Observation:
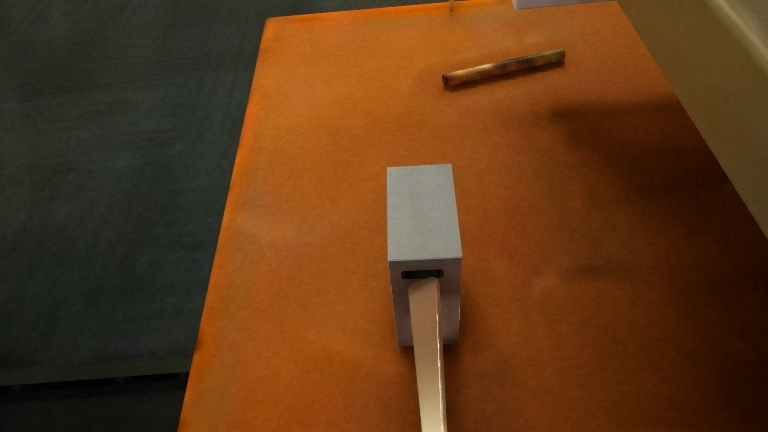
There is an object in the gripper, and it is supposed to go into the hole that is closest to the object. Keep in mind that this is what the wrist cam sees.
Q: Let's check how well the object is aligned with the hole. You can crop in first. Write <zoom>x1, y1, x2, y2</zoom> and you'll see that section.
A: <zoom>350, 230, 500, 380</zoom>
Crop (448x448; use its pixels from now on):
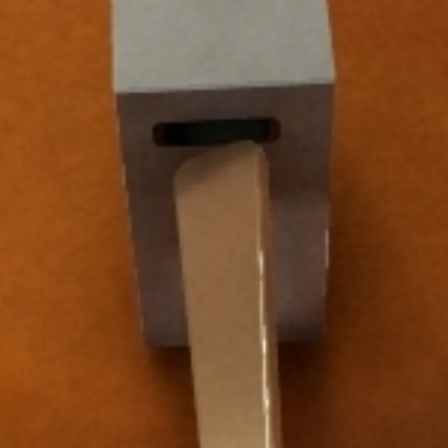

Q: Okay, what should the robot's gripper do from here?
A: Tilt the object's back end 12 degrees further from the camera, pivoting on its leading end. Roll it 24 degrees clockwise, as seen from its back end. Then slide it straight in.
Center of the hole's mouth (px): (216, 132)
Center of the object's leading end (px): (219, 154)
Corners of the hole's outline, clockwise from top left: (162, 124), (269, 119), (269, 140), (164, 145)
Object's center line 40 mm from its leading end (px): (239, 422)
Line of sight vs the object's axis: 44 degrees
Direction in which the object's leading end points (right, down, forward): [0.00, -0.60, 0.80]
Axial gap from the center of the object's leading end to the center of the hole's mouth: 3.2 mm
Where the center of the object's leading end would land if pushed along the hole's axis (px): (217, 133)
